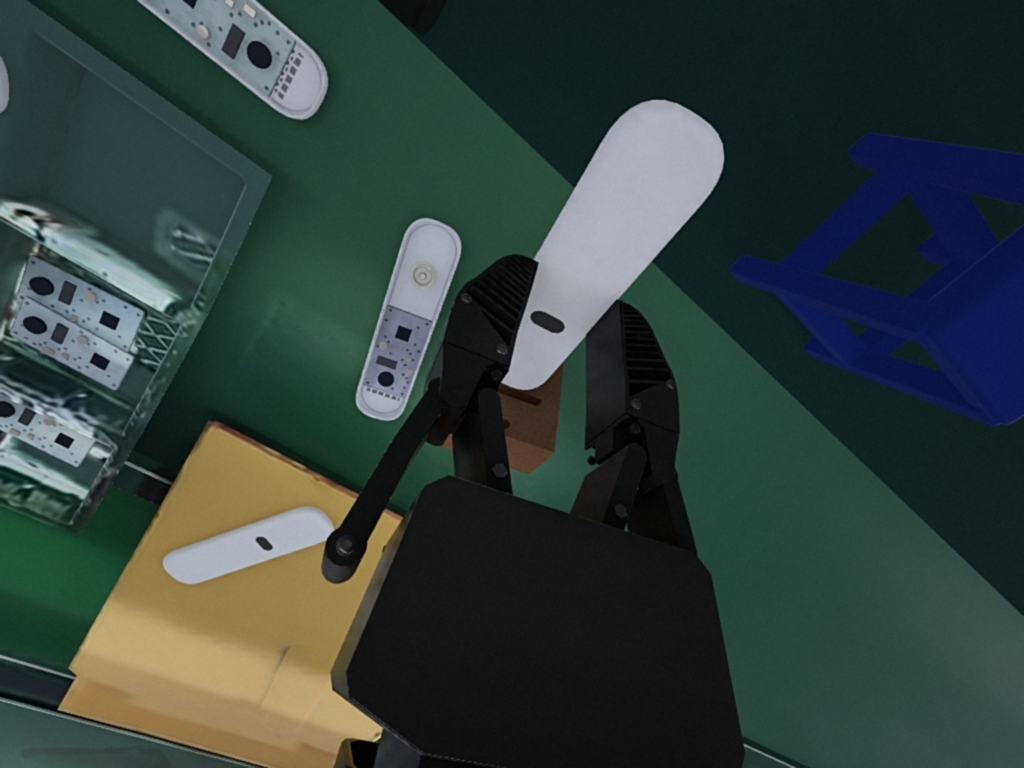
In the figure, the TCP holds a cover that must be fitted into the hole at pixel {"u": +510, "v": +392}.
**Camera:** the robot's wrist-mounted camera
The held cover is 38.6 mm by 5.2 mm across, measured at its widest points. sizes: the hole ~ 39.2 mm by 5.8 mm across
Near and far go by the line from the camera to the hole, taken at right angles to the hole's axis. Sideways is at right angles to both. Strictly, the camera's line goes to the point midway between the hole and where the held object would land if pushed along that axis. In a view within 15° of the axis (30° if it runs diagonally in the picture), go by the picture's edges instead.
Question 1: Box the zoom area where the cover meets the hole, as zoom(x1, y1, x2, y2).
zoom(370, 140, 700, 470)
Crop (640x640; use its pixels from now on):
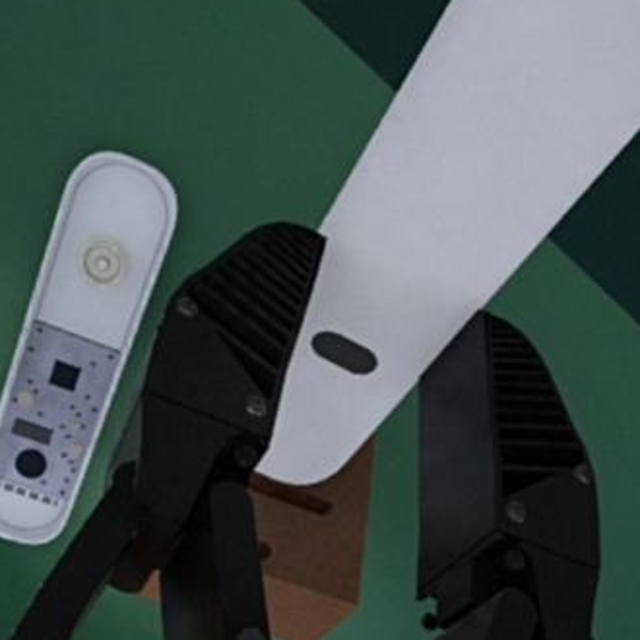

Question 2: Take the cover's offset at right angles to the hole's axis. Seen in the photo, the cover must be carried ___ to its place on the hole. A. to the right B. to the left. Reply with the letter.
A
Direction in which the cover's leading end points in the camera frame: [-0.38, 0.49, 0.79]

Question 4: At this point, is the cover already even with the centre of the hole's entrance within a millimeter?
No
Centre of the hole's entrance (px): [273, 489]

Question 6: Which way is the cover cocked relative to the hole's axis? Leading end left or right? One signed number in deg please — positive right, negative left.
0

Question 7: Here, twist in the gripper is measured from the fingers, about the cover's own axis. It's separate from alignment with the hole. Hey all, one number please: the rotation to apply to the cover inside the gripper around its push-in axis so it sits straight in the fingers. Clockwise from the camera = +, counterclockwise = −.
-6°

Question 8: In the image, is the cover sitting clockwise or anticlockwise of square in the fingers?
clockwise

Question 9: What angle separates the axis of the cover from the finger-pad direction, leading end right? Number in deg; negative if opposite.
0
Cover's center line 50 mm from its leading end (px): [330, 367]
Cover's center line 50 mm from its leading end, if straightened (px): [329, 366]
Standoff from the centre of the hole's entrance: 3.9 mm
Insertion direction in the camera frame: [-0.37, 0.50, 0.78]
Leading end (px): [257, 468]
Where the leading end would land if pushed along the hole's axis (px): [253, 474]

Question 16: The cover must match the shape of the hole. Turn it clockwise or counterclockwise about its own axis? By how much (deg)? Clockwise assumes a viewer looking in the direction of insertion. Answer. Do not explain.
Counterclockwise, 6 degrees

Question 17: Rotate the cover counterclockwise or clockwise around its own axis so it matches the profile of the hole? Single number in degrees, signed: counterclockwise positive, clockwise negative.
6
